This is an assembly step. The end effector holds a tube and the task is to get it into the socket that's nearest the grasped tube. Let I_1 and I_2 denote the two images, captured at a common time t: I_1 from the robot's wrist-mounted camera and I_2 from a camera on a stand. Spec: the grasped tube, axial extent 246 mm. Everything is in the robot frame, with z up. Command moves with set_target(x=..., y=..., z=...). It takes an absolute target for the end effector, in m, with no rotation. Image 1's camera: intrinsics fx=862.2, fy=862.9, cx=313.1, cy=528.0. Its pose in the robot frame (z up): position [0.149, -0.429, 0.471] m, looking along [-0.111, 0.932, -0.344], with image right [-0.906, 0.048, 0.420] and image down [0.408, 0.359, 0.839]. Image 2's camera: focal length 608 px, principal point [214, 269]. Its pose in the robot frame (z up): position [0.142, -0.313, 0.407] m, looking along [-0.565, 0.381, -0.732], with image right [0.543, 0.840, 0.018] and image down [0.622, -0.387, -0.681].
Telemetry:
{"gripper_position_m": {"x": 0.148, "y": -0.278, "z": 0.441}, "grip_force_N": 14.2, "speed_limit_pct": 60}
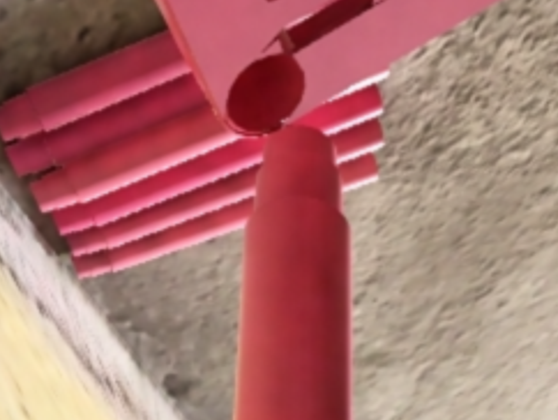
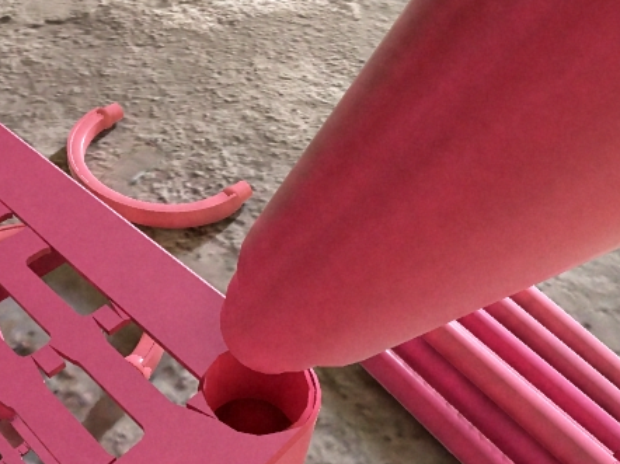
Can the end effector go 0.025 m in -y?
set_target(x=0.148, y=-0.303, z=0.441)
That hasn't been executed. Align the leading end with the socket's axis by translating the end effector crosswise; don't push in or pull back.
set_target(x=0.148, y=-0.279, z=0.441)
